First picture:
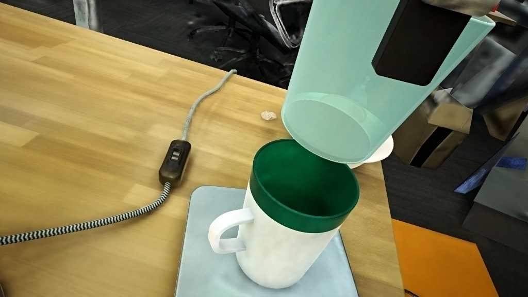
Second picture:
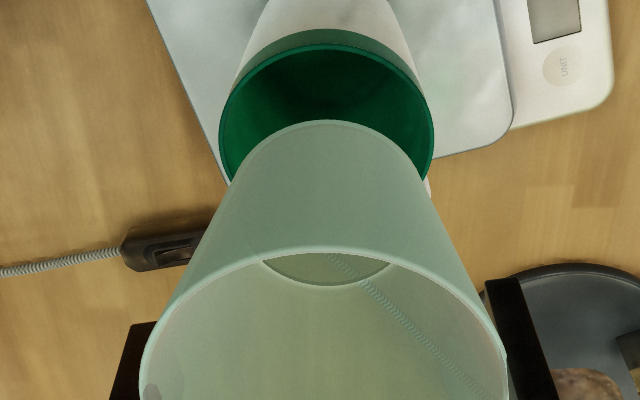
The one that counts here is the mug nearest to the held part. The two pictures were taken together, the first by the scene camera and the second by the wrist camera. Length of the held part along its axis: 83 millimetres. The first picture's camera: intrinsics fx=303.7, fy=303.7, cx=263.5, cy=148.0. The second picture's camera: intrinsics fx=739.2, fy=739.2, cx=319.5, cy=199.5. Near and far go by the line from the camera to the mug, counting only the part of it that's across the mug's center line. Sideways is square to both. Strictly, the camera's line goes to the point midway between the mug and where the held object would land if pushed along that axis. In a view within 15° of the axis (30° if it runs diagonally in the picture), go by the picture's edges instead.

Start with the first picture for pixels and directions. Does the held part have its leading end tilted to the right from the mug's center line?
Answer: No
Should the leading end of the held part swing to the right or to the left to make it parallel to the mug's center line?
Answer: Right
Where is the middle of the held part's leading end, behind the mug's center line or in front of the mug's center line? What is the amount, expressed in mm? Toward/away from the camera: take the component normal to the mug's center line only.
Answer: In front, 1 mm
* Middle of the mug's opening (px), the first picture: [306, 173]
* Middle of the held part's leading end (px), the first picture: [326, 130]
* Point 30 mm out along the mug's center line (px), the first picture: [322, 138]
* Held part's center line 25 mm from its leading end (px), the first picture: [346, 95]
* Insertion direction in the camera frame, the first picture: [-0.23, 0.75, 0.62]
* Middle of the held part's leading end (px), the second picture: [327, 207]
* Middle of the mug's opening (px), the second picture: [326, 147]
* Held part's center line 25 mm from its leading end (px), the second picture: [326, 252]
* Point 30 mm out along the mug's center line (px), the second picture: [325, 194]
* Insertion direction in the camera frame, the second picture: [0.01, -0.55, 0.83]
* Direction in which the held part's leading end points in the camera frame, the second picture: [0.02, -0.48, 0.88]
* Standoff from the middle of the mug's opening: 37 mm
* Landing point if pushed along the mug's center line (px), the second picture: [328, 146]
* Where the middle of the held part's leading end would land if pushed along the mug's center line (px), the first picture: [306, 173]
